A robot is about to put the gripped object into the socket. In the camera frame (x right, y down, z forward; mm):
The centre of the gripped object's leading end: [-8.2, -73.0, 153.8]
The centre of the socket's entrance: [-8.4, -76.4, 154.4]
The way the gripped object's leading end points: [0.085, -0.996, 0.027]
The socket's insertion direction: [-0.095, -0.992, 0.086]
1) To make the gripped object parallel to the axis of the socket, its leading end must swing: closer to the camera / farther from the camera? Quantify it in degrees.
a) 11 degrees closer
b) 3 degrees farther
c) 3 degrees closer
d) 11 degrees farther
b
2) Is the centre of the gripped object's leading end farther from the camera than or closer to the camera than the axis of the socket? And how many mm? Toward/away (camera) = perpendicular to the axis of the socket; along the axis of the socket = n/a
Closer, 0.3 mm
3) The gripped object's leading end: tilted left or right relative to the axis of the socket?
Right
